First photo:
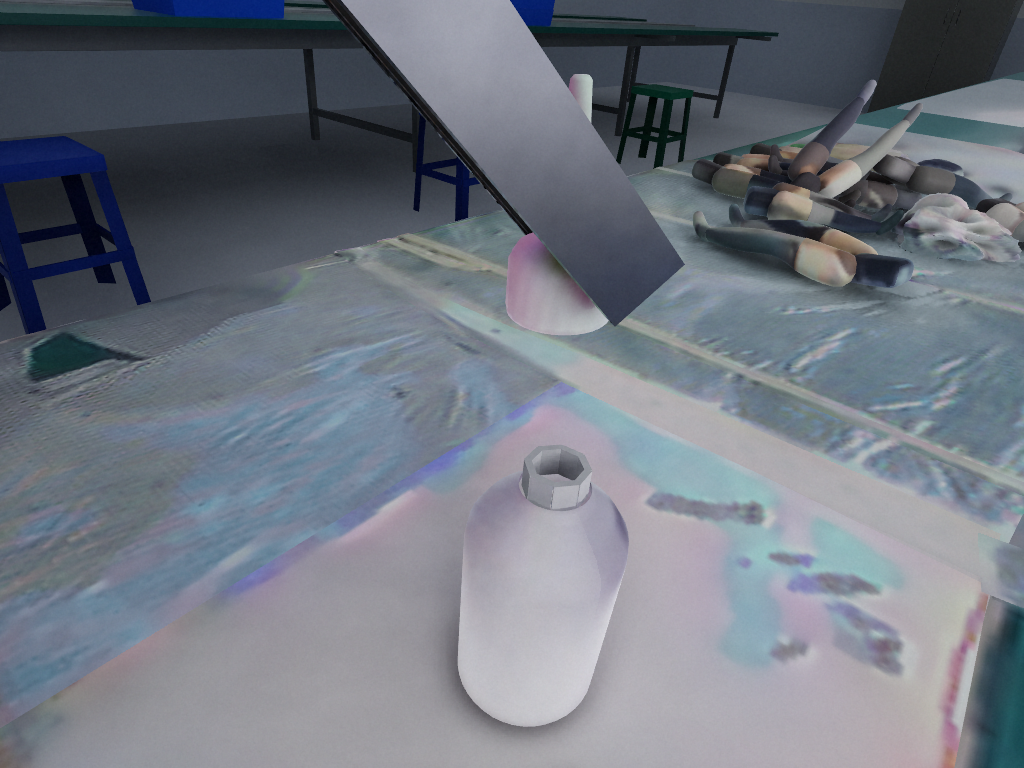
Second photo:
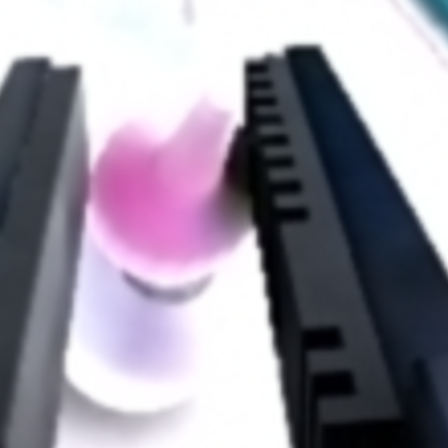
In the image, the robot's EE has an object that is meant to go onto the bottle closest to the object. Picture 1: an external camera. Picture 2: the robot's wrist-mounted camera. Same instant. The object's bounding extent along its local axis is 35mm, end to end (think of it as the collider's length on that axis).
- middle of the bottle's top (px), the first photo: (557, 464)
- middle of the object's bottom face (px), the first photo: (557, 313)
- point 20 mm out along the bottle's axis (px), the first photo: (570, 372)
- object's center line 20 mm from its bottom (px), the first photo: (569, 190)
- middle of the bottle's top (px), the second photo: (168, 245)
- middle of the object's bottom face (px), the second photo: (167, 204)
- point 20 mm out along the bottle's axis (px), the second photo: (169, 202)
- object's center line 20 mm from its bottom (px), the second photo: (191, 150)
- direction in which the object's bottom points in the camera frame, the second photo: [-0.14, 0.23, 0.96]
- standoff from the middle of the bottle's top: 31 mm
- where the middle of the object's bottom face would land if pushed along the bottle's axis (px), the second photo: (165, 271)
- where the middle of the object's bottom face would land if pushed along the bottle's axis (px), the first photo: (539, 465)
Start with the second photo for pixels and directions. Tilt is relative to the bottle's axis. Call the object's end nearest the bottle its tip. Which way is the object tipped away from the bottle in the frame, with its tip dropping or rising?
rising
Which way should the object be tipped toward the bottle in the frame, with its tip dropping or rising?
dropping
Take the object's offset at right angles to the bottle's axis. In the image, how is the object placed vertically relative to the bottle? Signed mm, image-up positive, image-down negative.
-3 mm
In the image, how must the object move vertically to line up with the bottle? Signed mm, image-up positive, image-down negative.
+3 mm
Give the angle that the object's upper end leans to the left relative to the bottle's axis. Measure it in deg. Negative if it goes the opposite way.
-6
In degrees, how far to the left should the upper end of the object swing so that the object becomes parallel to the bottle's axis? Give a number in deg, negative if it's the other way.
6
